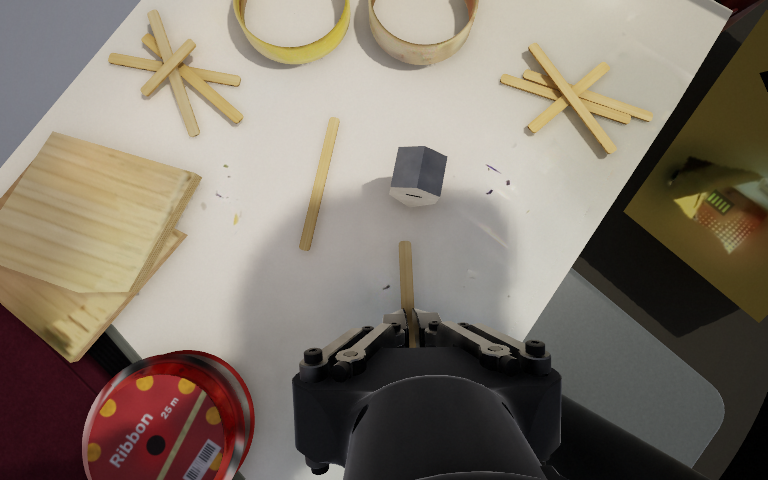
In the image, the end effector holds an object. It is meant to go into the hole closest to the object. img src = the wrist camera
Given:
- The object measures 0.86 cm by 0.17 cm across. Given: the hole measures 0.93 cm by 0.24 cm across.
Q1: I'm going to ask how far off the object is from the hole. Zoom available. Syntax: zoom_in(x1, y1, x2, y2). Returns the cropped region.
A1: zoom_in(360, 160, 490, 290)
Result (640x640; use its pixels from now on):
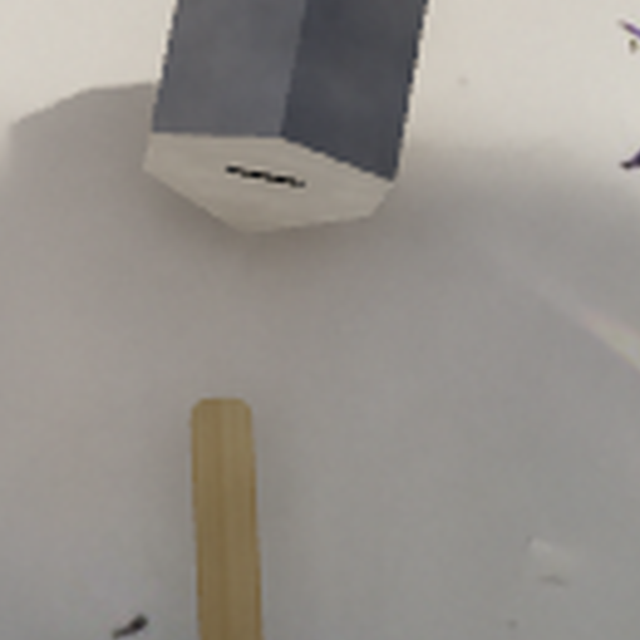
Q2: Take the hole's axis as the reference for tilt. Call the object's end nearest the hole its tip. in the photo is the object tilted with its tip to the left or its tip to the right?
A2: left
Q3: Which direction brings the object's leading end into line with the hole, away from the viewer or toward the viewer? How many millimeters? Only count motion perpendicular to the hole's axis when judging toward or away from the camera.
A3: Hard to tell from this view: probably between 1.0 mm away and 12.0 mm away. I'd look again from closer, or from another side.
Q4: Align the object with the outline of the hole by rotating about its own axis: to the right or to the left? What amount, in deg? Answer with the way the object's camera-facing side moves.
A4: Hard to tell from this view: probably between 1 deg right and 39 deg right. A closer look or another angle would help.
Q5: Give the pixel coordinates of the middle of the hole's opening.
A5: (264, 176)
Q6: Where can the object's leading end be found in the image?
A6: (220, 398)
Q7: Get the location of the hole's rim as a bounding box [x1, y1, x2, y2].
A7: [232, 168, 297, 185]
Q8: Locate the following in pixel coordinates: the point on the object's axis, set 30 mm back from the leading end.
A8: (230, 615)
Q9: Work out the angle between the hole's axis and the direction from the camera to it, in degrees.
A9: 74 deg
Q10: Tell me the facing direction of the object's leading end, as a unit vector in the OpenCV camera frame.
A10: [-0.04, -0.99, 0.17]
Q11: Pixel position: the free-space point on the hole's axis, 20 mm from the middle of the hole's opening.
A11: (238, 311)
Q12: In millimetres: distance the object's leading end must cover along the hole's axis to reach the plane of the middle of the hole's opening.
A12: 33.2 mm
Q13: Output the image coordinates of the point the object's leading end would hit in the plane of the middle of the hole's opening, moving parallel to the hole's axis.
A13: (264, 171)
